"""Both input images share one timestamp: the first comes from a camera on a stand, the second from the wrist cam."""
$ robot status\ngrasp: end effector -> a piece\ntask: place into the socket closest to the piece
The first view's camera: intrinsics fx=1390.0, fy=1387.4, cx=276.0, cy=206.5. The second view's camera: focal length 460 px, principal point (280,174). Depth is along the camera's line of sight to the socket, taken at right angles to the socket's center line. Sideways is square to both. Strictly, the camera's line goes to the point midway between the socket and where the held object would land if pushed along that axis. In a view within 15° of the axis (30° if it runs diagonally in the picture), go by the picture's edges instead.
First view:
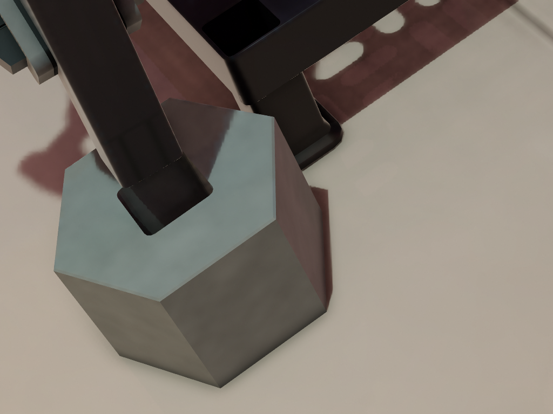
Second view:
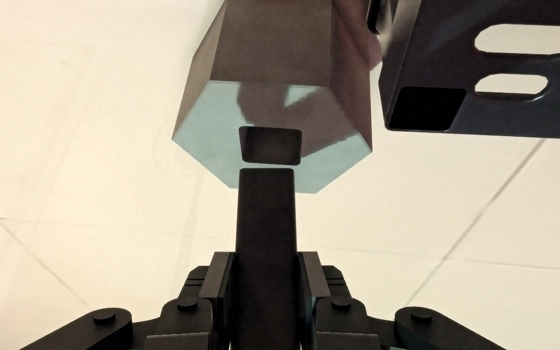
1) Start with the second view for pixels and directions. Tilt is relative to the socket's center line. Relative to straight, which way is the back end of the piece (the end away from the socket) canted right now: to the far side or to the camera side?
Camera side
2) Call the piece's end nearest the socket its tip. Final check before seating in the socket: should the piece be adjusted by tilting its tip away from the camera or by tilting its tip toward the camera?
It should be adjusted by tilting its tip 4° toward the camera.
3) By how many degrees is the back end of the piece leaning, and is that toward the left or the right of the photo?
5°, toward the right.
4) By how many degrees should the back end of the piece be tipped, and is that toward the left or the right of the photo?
5°, toward the left.
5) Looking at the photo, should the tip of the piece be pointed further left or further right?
It should be pointed further right.
